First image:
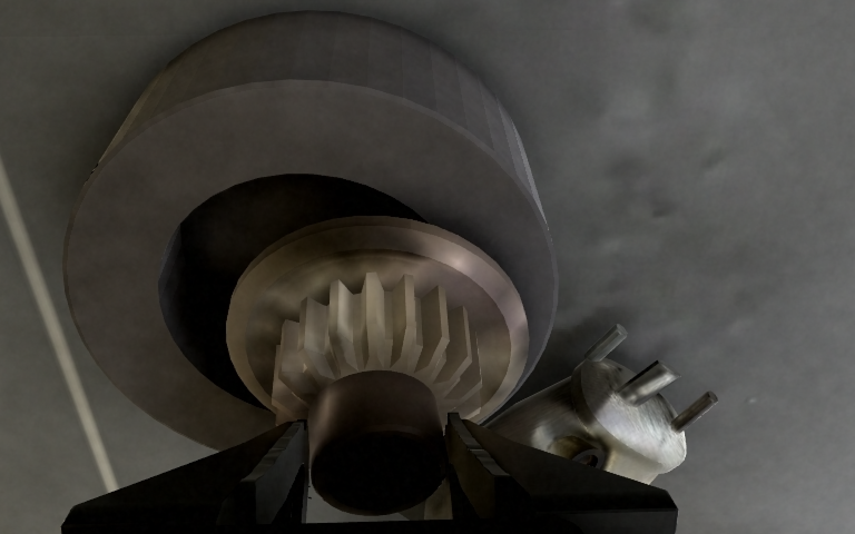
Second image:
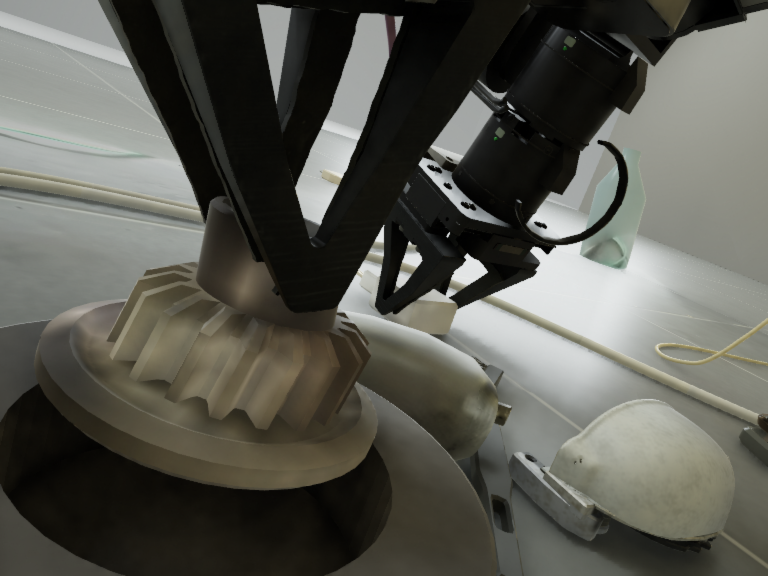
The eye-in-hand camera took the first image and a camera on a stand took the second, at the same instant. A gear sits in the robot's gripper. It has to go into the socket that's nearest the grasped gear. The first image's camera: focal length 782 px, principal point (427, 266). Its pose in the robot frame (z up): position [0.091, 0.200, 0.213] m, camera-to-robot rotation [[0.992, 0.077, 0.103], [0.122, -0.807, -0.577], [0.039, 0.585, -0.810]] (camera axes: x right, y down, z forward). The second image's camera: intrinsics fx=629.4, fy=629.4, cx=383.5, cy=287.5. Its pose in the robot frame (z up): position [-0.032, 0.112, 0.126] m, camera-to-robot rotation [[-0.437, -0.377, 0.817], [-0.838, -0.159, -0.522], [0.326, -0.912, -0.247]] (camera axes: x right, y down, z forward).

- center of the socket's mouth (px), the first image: (316, 311)
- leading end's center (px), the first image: (379, 333)
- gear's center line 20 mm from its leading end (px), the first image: (378, 389)
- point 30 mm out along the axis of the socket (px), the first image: (307, 390)
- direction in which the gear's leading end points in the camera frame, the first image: [-0.04, -0.63, 0.77]
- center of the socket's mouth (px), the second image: (215, 445)
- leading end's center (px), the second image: (217, 391)
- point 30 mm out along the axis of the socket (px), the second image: (253, 321)
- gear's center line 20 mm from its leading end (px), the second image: (244, 317)
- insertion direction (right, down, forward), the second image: [-0.33, 0.91, 0.25]
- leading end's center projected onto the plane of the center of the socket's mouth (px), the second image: (213, 404)
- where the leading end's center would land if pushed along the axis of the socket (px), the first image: (379, 325)

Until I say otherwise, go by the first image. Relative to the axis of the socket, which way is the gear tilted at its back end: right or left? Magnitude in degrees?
0°

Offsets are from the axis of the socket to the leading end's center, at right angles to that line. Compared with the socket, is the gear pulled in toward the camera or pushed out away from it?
Pushed out

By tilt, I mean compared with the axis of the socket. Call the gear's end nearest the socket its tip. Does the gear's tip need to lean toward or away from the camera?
It needs to lean away from the camera.

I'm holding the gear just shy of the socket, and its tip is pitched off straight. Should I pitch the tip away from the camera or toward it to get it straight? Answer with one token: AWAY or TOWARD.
AWAY
